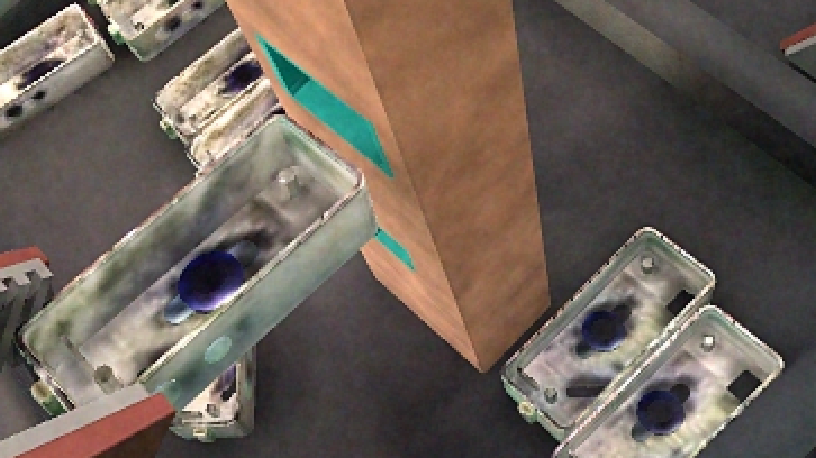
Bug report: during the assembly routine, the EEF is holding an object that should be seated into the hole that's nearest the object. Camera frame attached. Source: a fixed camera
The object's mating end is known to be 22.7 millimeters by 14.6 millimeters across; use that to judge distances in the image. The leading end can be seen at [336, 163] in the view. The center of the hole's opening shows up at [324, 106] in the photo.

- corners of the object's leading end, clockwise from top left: [287, 107], [370, 168], [384, 219], [306, 158]
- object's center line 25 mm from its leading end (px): [222, 261]
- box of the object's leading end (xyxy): [287, 107, 384, 219]
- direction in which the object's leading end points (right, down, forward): [0.74, -0.63, 0.24]
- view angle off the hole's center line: 78.0°
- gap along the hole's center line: 7.5 mm
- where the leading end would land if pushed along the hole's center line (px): [368, 132]
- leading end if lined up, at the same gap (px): [294, 135]
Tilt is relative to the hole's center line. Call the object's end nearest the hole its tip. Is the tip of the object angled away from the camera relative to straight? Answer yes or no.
yes
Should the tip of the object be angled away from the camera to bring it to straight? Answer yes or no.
no
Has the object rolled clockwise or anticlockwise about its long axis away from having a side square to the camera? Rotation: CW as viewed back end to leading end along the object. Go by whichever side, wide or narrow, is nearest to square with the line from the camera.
anticlockwise
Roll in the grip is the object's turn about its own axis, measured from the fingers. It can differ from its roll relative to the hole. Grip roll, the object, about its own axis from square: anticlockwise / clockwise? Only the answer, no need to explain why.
anticlockwise
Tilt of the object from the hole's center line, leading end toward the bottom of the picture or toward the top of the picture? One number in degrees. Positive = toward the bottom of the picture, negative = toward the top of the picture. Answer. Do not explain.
+3.4
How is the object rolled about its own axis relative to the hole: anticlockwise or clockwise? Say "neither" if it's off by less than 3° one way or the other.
anticlockwise
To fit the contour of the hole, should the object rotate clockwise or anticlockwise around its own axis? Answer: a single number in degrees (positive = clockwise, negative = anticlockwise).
+5.3
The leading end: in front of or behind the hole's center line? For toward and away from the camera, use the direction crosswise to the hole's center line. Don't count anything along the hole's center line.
in front
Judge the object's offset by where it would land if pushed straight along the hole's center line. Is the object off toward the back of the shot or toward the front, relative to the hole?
Toward the front
